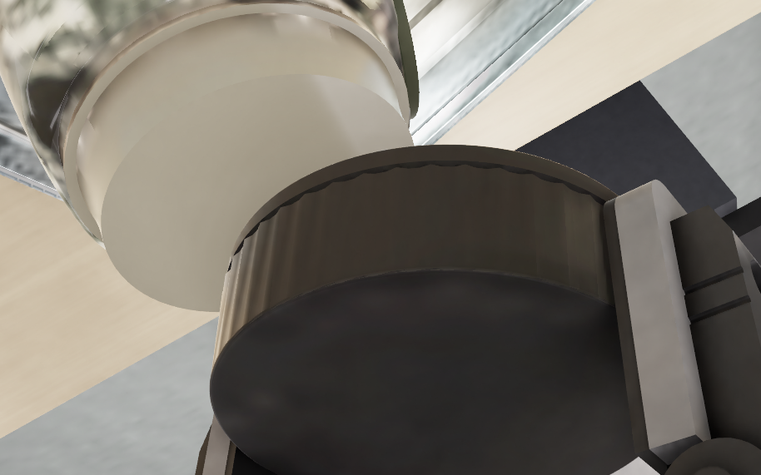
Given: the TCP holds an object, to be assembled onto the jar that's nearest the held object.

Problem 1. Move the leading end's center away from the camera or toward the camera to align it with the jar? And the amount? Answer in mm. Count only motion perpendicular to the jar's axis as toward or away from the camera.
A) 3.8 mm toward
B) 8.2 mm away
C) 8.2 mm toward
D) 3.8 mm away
D
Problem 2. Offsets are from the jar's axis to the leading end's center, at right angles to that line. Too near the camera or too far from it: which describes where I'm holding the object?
Too near the camera.
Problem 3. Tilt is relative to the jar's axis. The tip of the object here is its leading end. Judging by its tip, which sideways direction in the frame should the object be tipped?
Left
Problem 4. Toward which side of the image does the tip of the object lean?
Right
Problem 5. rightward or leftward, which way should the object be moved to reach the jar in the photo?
leftward
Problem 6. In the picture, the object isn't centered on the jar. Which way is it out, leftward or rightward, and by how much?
Rightward, 19.1 mm
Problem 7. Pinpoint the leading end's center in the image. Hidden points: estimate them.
(444,297)
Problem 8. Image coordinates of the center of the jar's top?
(267,205)
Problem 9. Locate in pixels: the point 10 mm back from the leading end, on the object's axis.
(444,354)
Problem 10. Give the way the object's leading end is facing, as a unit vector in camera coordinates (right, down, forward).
[0.01, -0.78, 0.62]
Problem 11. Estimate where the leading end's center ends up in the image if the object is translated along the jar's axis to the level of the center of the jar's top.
(363,144)
